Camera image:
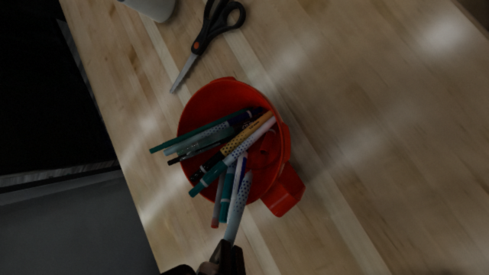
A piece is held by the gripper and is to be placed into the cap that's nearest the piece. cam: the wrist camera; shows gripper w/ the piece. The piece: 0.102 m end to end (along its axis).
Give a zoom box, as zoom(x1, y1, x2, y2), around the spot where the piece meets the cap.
zoom(220, 120, 320, 220)
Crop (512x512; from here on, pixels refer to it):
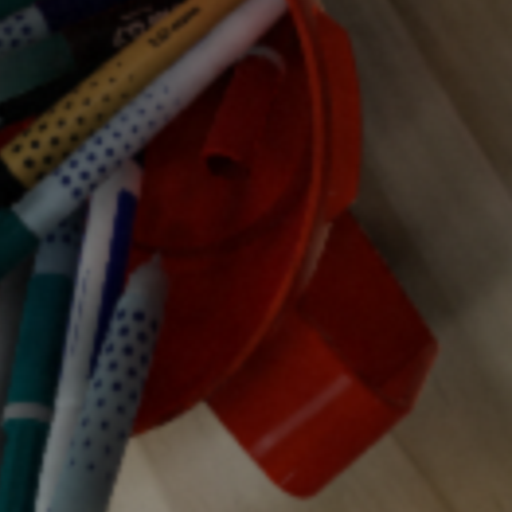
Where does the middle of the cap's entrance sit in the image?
[223, 166]
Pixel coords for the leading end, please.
[159, 253]
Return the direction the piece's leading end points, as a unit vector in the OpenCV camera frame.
[0.27, -0.64, 0.72]
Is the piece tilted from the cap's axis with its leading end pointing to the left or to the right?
Left
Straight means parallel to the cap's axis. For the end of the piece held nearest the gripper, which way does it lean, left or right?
right
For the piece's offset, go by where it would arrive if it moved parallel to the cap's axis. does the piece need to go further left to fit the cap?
no
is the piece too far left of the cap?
yes
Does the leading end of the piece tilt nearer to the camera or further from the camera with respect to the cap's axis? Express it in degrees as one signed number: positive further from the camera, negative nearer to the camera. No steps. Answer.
12
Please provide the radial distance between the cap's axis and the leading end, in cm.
0.7
